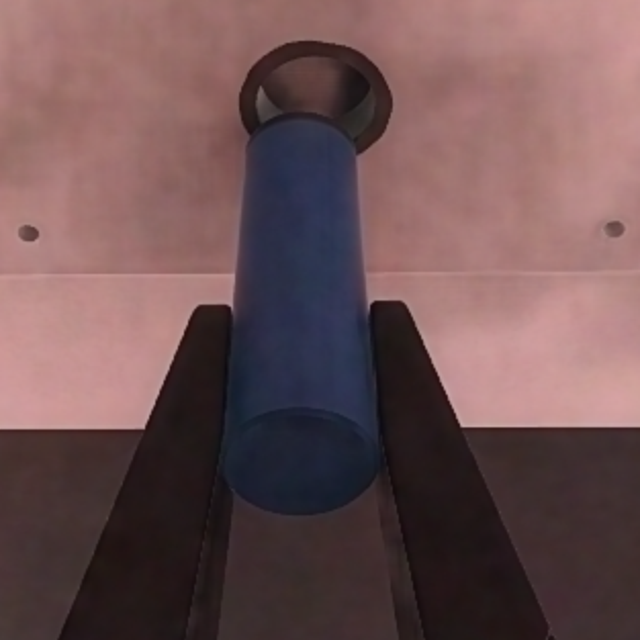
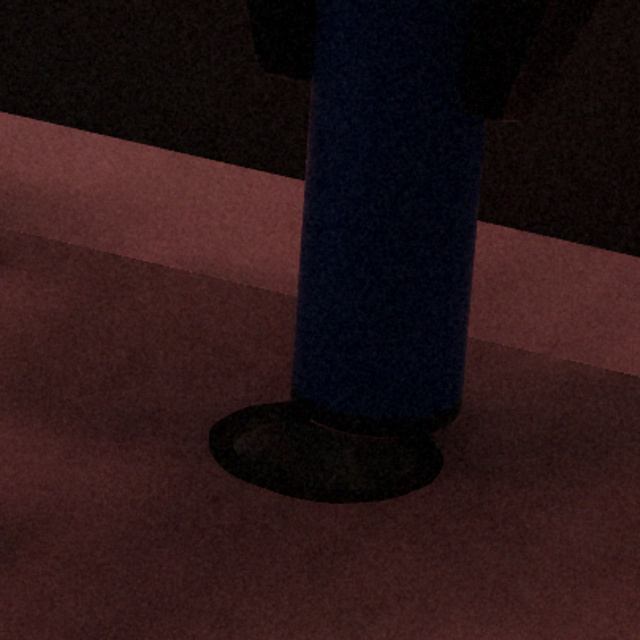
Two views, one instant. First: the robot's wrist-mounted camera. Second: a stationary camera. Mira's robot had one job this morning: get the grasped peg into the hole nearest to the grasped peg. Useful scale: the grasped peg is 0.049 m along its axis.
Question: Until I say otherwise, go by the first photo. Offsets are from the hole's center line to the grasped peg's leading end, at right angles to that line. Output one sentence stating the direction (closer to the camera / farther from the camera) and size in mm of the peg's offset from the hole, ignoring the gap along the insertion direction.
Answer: The peg is 7 mm farther from the camera.
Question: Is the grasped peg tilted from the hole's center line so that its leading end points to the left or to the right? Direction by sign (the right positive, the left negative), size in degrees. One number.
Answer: -1
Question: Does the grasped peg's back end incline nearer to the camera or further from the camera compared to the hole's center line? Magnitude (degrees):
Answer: 1 degree nearer
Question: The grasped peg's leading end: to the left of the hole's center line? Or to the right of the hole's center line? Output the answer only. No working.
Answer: left
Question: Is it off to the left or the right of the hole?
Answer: left
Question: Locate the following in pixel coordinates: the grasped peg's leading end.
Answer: [300, 155]
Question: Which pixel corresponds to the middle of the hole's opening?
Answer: [315, 106]
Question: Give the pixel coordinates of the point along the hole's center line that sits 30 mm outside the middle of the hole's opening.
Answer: [314, 261]
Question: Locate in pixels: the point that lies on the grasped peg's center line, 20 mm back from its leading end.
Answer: [300, 254]
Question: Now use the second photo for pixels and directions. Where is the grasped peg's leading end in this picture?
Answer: [375, 404]
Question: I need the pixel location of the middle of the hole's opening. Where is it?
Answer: [325, 449]
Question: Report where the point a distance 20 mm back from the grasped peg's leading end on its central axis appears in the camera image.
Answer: [391, 207]
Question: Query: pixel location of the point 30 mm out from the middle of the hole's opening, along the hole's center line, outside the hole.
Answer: [354, 148]
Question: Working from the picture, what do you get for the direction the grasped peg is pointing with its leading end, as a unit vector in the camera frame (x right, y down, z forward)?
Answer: [-0.08, 0.87, 0.49]
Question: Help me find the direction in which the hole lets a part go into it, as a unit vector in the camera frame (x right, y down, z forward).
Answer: [-0.10, 0.88, 0.47]
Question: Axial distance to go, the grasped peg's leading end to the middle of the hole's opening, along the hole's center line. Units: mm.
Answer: 3 mm
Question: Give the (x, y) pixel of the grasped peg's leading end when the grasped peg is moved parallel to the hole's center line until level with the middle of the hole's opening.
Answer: [373, 428]
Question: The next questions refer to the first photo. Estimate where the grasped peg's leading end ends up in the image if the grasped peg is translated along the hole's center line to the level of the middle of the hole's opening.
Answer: [301, 144]
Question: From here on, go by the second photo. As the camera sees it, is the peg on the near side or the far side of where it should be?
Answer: the far side
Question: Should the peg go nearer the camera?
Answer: Yes
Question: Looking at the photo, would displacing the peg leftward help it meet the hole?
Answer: Yes
